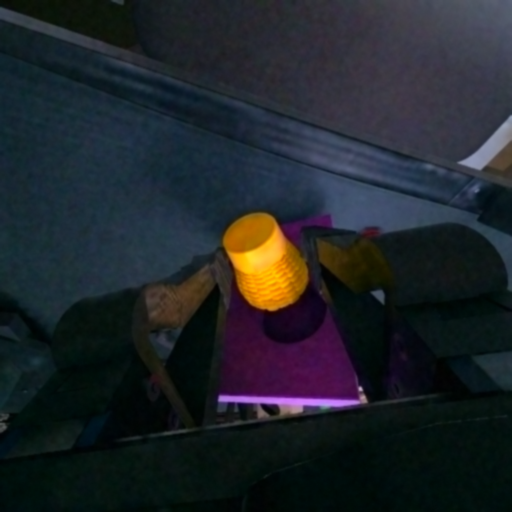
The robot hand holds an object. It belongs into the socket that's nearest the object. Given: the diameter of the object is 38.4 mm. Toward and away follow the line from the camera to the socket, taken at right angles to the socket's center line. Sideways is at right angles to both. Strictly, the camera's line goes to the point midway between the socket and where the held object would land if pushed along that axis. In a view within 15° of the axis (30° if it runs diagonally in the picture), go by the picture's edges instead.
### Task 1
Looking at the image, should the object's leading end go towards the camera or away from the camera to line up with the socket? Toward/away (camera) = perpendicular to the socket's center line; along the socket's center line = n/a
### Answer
Towards

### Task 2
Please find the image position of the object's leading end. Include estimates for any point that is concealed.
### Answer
[275, 280]

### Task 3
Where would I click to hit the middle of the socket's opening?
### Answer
[289, 307]

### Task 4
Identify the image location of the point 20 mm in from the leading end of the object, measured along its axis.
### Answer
[263, 258]

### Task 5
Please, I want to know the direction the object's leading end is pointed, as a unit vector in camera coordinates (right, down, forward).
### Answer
[0.36, 0.64, 0.68]

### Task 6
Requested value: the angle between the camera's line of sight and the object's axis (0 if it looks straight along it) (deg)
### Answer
40

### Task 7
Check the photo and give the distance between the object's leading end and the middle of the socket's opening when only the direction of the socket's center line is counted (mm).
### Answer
14

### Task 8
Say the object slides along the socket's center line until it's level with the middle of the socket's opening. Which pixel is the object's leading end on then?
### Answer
[282, 293]

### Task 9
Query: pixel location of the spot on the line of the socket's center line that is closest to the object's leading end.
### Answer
[282, 294]
